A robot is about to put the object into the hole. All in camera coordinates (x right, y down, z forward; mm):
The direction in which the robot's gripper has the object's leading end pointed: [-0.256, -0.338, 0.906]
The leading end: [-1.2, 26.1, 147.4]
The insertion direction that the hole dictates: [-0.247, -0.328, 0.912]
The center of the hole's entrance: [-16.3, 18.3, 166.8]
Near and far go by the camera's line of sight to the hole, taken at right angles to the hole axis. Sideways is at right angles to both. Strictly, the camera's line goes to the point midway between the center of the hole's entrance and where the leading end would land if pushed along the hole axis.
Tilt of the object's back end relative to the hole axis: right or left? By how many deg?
0°
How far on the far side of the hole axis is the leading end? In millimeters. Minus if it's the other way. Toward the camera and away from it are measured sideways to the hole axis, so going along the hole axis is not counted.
4
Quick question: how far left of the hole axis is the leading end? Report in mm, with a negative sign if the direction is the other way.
-9
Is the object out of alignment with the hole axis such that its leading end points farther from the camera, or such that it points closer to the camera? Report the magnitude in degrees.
1° closer
